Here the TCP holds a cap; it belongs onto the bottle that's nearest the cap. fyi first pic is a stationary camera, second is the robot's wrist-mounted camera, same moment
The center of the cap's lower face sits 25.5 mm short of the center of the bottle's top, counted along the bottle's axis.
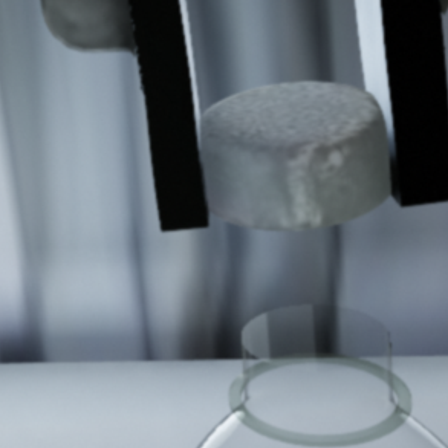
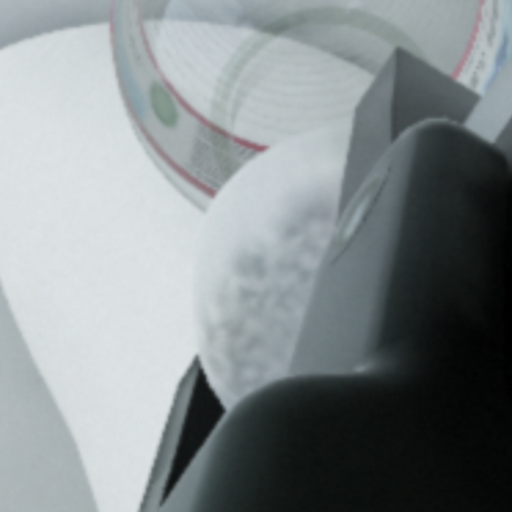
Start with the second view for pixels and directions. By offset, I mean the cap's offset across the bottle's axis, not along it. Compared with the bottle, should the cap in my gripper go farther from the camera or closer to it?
It should go closer to the camera.

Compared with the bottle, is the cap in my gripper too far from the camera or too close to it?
It's too far from the camera.

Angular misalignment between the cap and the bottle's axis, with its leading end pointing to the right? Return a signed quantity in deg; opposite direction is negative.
-4

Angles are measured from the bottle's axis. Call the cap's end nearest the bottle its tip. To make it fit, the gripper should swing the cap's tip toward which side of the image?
Right

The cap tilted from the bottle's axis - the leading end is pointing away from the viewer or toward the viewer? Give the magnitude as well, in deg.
7° toward

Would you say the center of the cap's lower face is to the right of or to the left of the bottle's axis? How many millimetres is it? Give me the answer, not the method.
0.2 mm right
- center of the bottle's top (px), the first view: [313, 335]
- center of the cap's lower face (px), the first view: [295, 186]
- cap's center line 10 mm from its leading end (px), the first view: [288, 125]
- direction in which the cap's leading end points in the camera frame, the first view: [0.21, 0.91, 0.36]
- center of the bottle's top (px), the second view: [332, 152]
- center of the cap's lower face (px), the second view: [350, 267]
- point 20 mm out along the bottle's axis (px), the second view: [342, 223]
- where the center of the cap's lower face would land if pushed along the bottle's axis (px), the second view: [336, 169]
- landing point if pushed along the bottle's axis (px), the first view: [305, 340]

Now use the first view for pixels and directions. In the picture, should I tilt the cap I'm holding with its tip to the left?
Yes

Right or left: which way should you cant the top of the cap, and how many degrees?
Right, 2 degrees

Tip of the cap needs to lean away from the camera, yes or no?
No
